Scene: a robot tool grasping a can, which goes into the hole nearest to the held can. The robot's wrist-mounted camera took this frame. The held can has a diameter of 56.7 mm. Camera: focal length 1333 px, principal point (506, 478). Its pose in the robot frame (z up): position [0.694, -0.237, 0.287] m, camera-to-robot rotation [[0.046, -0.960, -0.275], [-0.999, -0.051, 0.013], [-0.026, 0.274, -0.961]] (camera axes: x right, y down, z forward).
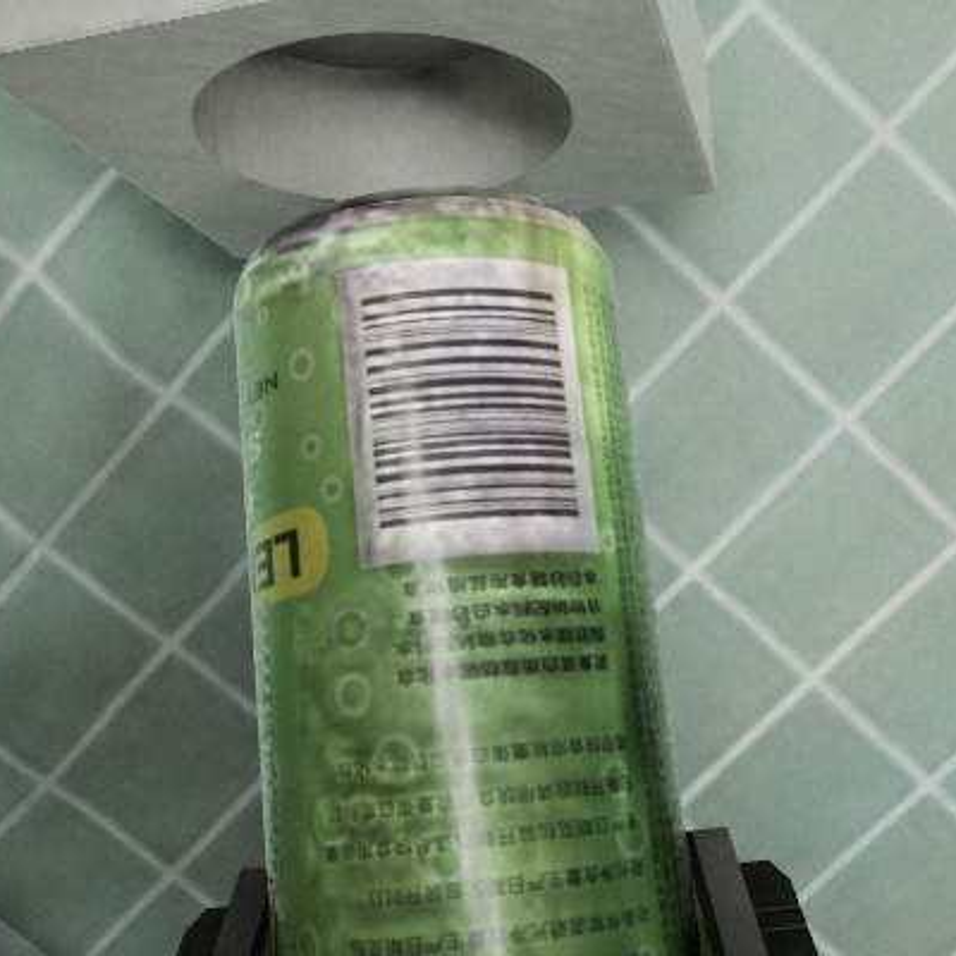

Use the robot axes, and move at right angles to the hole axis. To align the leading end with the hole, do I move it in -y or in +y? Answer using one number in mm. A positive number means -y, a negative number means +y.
-5.2
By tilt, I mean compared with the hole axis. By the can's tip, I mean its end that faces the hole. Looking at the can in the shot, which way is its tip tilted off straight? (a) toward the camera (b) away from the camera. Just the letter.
b
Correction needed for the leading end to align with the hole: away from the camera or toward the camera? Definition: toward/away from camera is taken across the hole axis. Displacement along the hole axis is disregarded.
away
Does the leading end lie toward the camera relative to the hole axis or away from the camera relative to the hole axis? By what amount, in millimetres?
3.2 mm toward
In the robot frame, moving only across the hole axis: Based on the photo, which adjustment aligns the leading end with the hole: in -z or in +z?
-z
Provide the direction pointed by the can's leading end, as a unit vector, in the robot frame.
[0.86, 0.16, -0.49]
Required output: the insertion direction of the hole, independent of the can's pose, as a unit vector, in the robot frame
[0.89, 0.10, -0.44]
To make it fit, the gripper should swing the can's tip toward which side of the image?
Right
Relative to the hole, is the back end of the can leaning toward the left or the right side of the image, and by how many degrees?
Toward the right side, 3 degrees
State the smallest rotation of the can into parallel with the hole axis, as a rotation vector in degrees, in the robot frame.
[-1, -3, -3]
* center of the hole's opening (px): (384, 128)
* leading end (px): (421, 261)
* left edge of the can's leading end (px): (245, 274)
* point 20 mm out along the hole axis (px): (388, 249)
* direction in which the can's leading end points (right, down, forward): [-0.10, -0.97, 0.23]
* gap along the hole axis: 23.1 mm
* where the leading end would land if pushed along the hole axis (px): (416, 119)
